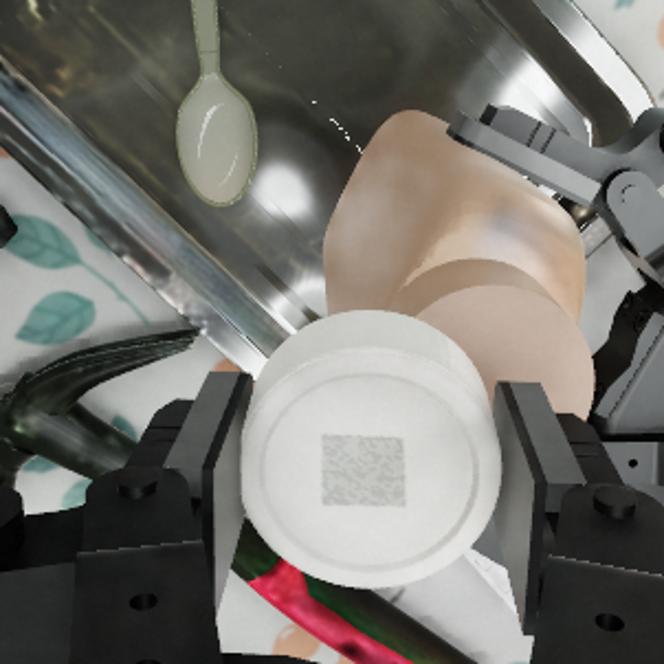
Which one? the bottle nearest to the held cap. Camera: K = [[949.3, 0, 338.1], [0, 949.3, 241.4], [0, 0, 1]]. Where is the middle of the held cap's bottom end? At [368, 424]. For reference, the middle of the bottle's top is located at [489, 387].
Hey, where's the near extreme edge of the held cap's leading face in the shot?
[332, 314]
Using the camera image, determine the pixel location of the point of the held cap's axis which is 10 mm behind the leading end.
[368, 451]
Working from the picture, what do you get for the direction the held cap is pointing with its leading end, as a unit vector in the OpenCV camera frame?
[0.03, -0.25, 0.97]
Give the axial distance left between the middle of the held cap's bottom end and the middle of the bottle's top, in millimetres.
2.9
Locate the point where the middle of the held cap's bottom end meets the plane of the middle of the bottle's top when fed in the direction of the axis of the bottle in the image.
[367, 417]
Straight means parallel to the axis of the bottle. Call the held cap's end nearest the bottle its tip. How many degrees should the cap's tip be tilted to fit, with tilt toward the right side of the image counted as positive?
-4°
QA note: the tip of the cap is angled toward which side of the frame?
Right
